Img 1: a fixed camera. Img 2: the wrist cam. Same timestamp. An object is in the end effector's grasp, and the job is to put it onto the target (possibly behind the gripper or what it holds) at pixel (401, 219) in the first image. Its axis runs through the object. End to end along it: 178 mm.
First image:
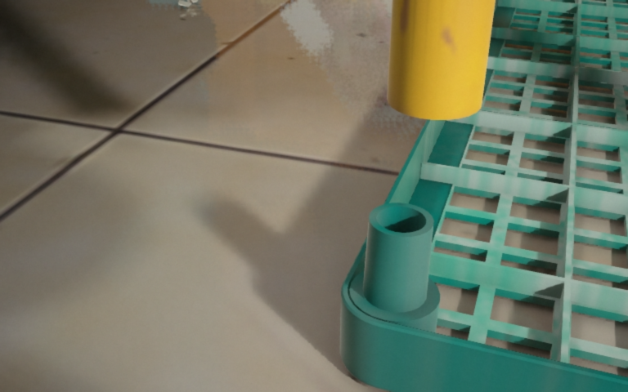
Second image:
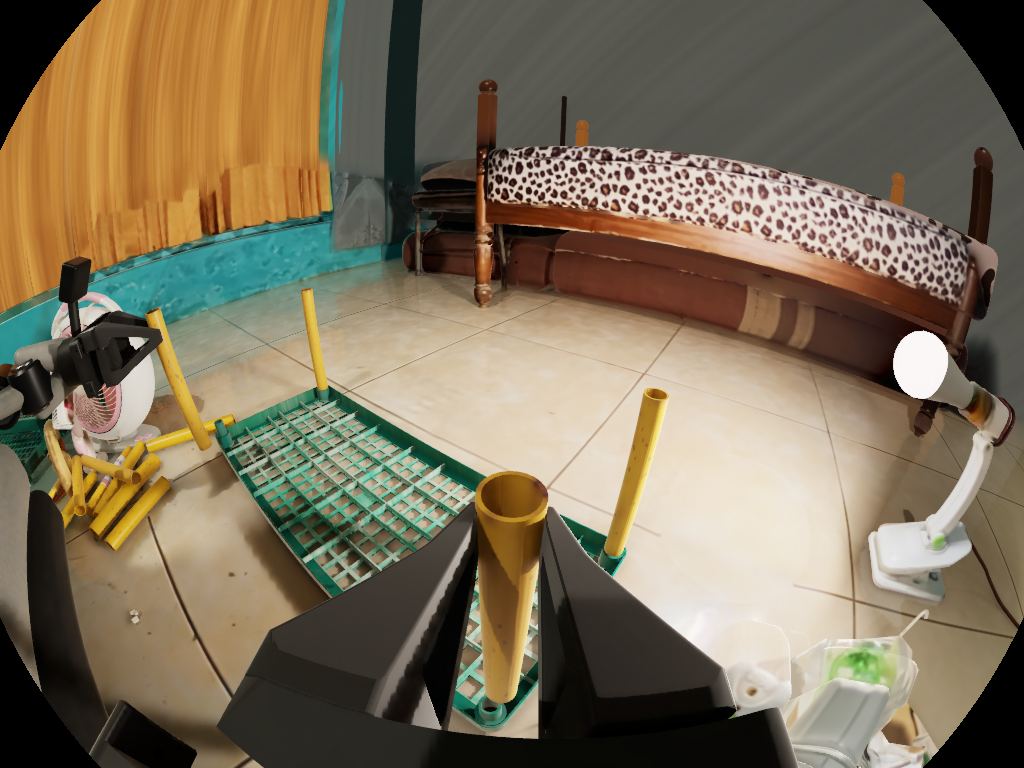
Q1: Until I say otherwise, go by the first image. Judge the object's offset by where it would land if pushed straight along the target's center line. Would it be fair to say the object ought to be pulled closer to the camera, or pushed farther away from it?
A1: pushed

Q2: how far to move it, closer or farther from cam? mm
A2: farther, 5.5 mm

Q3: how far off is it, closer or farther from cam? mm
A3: closer, 5.5 mm

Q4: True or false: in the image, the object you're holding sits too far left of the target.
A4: False

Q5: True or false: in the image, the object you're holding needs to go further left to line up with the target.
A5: True

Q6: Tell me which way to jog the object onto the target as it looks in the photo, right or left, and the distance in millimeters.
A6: Left, 4.6 millimeters
